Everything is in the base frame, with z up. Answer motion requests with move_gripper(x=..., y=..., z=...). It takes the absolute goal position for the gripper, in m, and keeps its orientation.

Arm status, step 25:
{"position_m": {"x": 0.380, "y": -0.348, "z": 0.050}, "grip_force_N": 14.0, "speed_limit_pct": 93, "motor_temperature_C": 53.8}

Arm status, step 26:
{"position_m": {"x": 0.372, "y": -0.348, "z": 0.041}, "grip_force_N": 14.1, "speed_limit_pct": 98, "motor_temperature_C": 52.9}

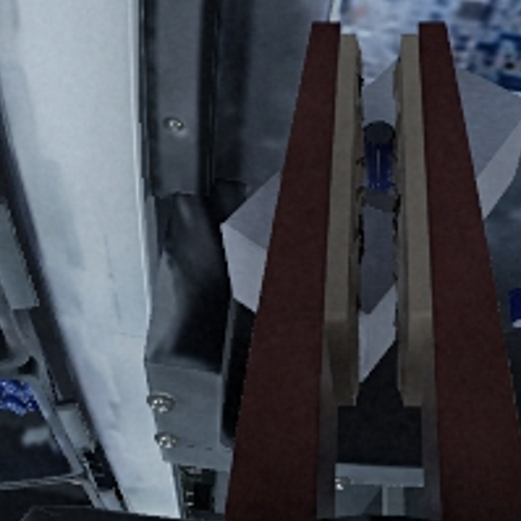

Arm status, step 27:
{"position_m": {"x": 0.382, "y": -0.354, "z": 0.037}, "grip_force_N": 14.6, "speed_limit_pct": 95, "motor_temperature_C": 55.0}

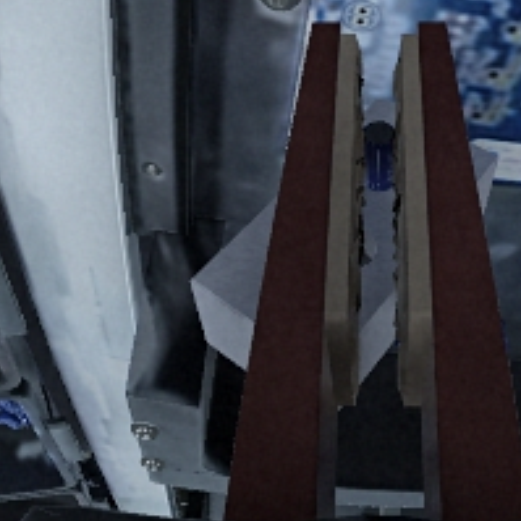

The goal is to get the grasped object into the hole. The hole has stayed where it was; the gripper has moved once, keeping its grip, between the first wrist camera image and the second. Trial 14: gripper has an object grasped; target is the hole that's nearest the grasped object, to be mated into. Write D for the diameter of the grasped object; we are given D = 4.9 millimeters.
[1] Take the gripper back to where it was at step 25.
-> move_gripper(x=0.380, y=-0.348, z=0.050)
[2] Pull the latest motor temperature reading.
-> 55.0 C
